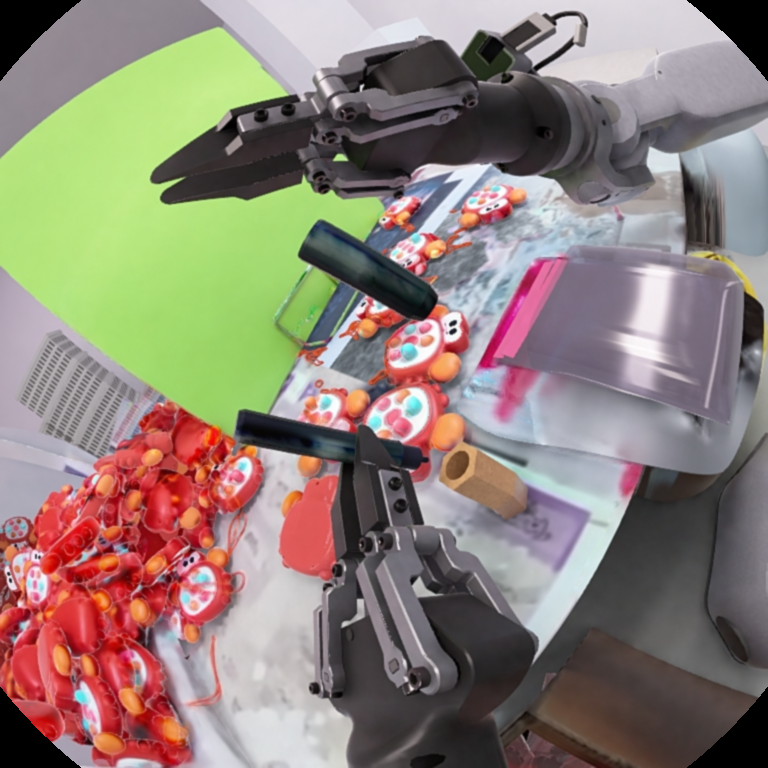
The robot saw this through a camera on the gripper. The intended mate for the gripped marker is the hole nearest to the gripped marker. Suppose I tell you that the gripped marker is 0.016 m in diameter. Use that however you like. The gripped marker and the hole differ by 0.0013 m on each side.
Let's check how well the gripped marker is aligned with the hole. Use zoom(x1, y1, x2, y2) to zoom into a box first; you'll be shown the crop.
zoom(340, 360, 510, 530)
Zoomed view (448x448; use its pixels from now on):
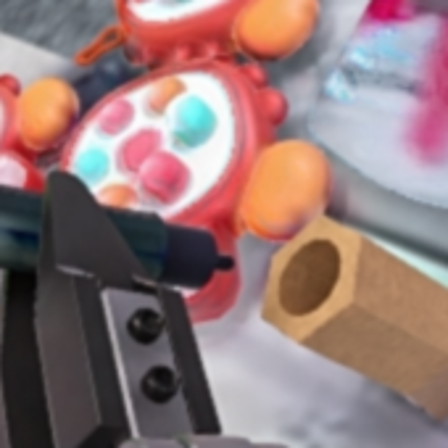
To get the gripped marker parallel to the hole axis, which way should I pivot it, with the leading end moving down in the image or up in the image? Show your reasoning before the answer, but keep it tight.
Leading end at (233, 264)
50 mm back along its center line: (10, 228)
If it were straight, that would be at (35, 155)
The difference has a component of 75.4 px down in the image
At about 5.49 px/mm, that's 75.4 / 5.49 = 13.7 mm
Its back end leans asin(13.7 / 50) = 16° that way, so its leading end points up in the image
Final answer: Down
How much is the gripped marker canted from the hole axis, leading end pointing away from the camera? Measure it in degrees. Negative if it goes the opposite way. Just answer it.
+2
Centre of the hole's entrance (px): (308, 277)
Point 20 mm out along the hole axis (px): (244, 241)
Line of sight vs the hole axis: 50°
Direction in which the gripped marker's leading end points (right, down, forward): [0.87, 0.24, 0.44]
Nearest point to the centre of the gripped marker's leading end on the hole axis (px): (247, 242)
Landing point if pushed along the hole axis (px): (295, 297)
